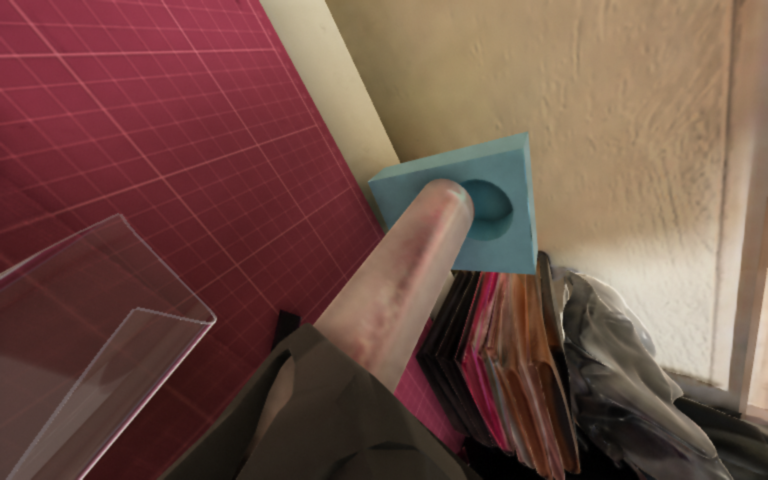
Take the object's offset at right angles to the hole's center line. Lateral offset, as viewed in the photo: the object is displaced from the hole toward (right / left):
Left
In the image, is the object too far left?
Yes
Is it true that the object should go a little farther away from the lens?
No
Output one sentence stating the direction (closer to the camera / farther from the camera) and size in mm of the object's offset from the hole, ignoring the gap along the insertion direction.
The object is 5 mm farther from the camera.
